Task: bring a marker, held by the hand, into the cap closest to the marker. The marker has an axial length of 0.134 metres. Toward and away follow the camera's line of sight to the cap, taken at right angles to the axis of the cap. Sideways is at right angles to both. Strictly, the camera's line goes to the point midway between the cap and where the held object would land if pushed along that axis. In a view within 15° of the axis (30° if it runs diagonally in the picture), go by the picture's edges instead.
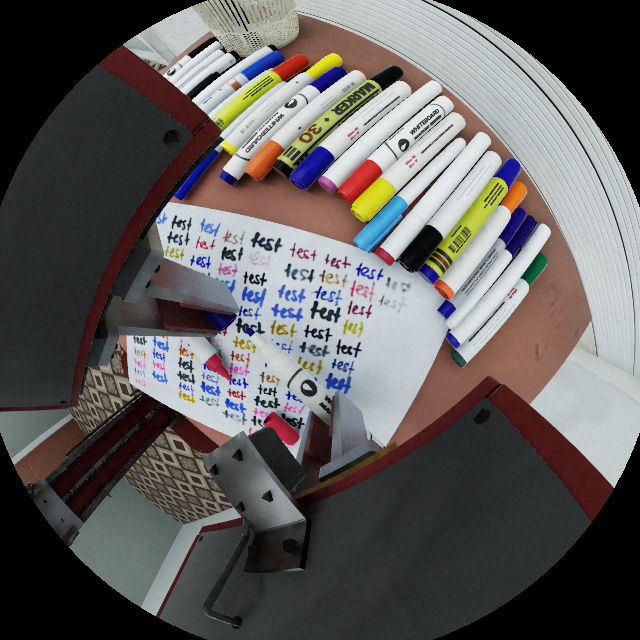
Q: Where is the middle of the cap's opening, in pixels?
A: (229, 324)
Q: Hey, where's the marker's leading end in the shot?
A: (245, 327)
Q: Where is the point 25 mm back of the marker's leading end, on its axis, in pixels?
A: (273, 355)
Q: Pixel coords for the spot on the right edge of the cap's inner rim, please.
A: (236, 317)
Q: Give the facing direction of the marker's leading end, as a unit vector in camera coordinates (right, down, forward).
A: [-0.68, -0.73, -0.08]
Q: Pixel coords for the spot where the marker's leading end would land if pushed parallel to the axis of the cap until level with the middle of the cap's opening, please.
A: (236, 316)
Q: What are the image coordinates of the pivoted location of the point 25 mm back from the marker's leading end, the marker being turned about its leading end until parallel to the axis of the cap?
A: (272, 355)
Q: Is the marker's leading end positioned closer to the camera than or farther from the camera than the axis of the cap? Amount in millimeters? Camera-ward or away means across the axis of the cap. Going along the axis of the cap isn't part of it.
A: Unclear from this view: somewhere between 17.0 mm closer and 8.0 mm farther. A closer look or another angle would help.
